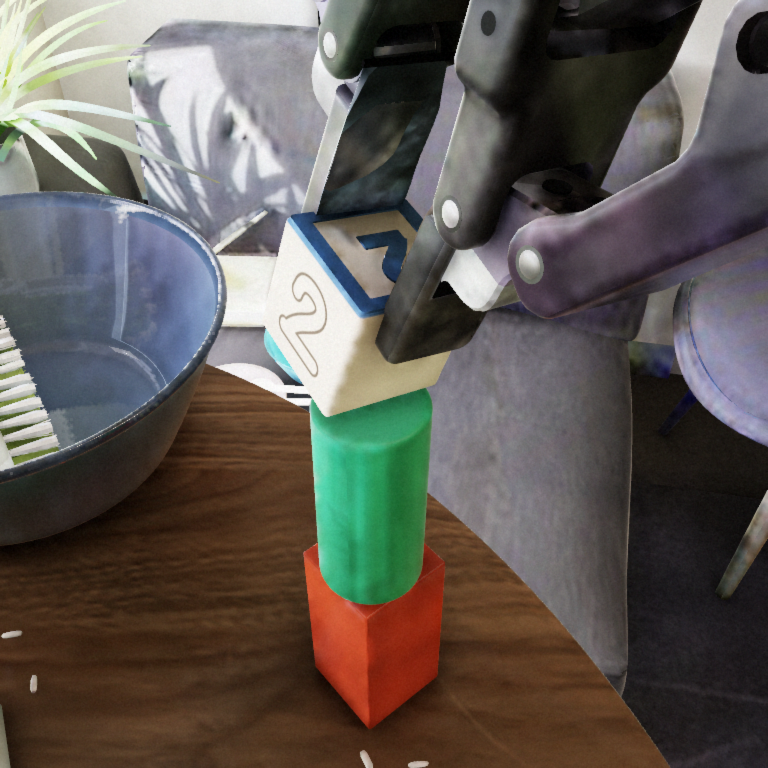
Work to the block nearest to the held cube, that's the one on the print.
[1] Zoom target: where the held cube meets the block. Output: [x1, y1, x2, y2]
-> [200, 180, 500, 480]
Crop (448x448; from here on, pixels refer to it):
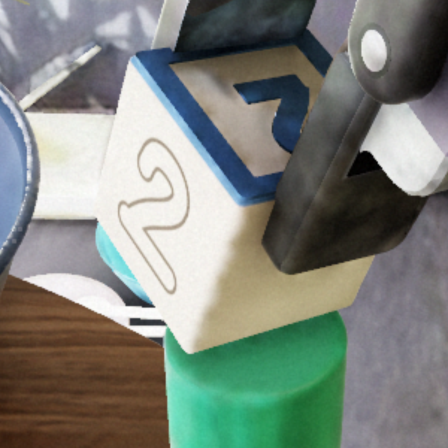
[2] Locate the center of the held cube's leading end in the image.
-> (221, 260)
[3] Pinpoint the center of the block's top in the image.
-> (255, 331)
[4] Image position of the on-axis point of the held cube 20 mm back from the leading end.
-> (255, 164)
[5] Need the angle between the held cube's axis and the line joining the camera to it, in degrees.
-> 47
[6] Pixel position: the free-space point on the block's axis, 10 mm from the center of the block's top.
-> (254, 282)
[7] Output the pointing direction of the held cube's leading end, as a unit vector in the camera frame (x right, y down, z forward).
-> [-0.27, 0.66, 0.70]
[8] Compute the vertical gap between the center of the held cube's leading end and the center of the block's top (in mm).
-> 9
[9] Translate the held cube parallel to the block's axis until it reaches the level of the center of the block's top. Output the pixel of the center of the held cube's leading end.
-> (223, 302)
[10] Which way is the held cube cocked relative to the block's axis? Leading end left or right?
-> Left
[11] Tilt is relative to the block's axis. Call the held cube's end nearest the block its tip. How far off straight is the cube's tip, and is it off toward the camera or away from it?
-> 6°, away from the camera
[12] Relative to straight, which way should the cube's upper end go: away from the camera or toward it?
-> Its upper end should go away from the camera.
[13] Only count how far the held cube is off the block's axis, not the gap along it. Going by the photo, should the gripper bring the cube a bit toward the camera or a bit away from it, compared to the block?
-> A bit toward the camera, 7 mm.
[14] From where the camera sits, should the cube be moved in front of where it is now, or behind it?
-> in front
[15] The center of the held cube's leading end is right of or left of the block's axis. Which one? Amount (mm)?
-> 5 mm left
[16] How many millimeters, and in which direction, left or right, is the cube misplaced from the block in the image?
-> 5 mm, left
